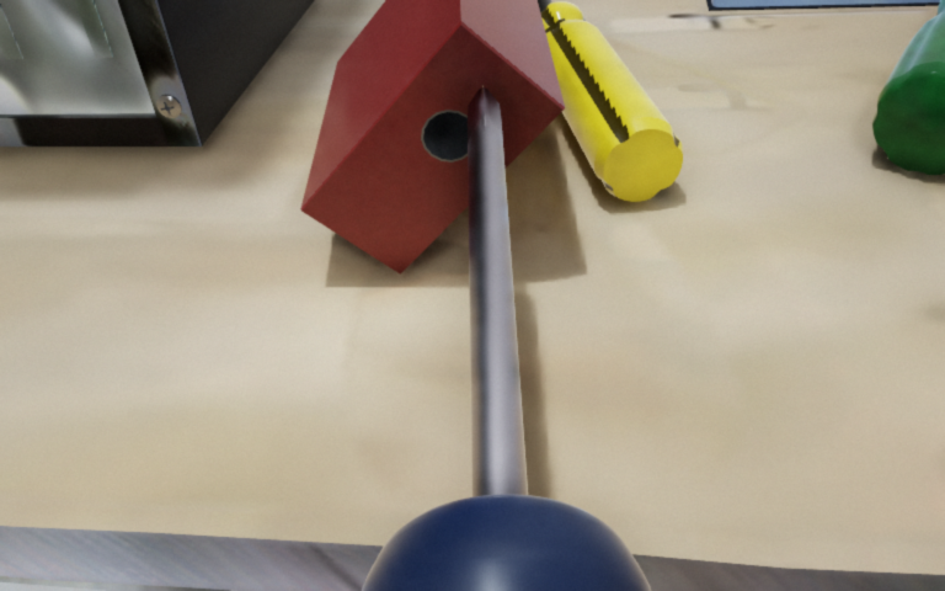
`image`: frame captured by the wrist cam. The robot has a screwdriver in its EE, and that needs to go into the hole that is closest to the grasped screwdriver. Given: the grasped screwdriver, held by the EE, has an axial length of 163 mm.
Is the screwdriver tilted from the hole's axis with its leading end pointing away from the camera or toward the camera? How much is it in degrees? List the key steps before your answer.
If it were straight, the screwdriver would be seen about 25° from end-on
It's seen about 28° from end-on
Its back end leans 28 - 25 = 3° away from the camera, so its leading end points toward the camera
=> Toward, 3°
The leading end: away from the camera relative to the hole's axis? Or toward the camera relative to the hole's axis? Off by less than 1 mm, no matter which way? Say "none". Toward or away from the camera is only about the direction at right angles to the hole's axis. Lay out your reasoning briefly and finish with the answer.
Leading end at (483, 88), hole at (449, 136)
Gap along the axis ≈ 0.9 mm
Pushed straight in, it lands at (482, 85)
Its miss has a component of 49.0 px toward the camera
Scale that way ≈ 6.29 px/mm
Offset = 49.0 / 6.29 = 7.8 mm
=> Toward
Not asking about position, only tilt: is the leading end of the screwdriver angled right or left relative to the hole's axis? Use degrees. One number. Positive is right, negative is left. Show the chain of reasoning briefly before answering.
Leading end at (483, 88)
50 mm back along its center line: (492, 339)
If it were straight, that would be at (502, 313)
The difference has a component of 11.2 px left
At about 10.36 px/mm, that's 11.2 / 10.36 = 1.1 mm
Its back end leans asin(1.1 / 50) = 1° that way, so its leading end points right
=> 1
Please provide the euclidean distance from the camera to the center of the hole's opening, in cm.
12.5 cm
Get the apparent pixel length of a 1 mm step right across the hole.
6.7
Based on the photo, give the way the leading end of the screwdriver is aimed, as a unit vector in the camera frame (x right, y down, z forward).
[-0.01, -0.68, 0.74]
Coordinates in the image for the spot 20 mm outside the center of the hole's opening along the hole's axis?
(450, 209)
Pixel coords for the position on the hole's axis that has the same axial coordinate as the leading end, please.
(449, 139)
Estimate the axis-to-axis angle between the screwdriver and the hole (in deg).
4°
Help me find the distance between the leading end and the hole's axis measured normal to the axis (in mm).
9.4 mm
